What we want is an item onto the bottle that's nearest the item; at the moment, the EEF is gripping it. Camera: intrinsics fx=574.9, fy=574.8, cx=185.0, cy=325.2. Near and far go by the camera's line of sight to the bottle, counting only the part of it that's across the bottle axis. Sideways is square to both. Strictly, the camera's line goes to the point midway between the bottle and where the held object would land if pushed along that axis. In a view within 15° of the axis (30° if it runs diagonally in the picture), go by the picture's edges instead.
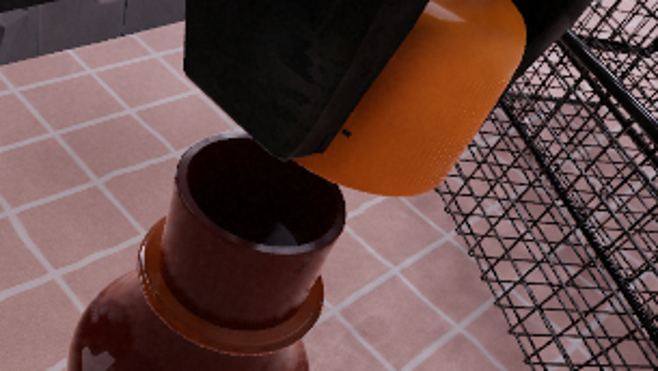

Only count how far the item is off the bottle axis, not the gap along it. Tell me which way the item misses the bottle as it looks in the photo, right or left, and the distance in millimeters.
Right, 7 millimeters

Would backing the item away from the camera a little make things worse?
Yes

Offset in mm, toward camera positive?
-14 mm

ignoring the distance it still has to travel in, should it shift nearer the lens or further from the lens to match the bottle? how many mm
nearer the lens, 14 mm

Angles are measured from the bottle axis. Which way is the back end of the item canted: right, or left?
It's canted right.

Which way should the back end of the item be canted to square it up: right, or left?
It should be canted left.

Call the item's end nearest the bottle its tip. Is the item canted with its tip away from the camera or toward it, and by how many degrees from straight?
Tip toward the camera, 4.1°

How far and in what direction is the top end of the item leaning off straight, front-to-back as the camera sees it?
4.1° away from the camera
